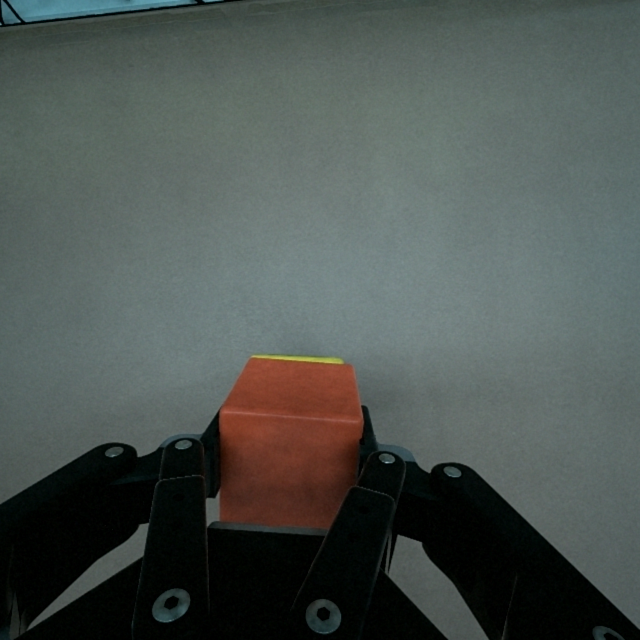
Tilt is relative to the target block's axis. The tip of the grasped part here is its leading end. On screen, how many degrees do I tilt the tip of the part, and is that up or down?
19.9°, down
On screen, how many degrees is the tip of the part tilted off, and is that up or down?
19.9°, up
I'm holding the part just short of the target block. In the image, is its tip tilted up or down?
Up
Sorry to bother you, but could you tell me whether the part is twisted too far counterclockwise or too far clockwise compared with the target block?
Clockwise
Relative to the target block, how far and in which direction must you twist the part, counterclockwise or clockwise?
Twist it 1.9° counterclockwise.
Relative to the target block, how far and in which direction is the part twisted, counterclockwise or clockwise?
It's twisted 1.9° clockwise.
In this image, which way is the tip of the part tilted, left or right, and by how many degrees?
Right, 2.0 degrees
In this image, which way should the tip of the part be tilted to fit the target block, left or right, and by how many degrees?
Left, 2.0 degrees
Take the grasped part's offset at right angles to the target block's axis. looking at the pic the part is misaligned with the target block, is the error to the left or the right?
to the right
